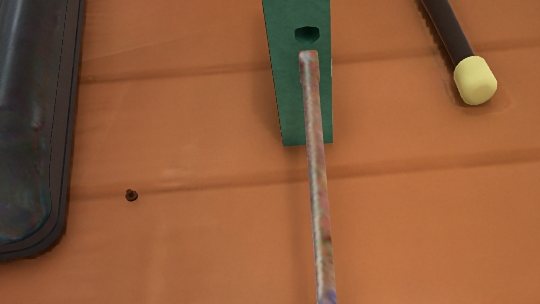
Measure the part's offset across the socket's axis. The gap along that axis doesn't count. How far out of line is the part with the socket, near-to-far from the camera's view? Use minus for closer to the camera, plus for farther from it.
-1.8 mm

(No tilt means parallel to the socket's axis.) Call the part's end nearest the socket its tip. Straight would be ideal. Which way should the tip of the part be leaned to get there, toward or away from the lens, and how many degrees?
Away from the lens, 5°

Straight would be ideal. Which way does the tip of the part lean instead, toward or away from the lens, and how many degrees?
Toward the lens, 5°
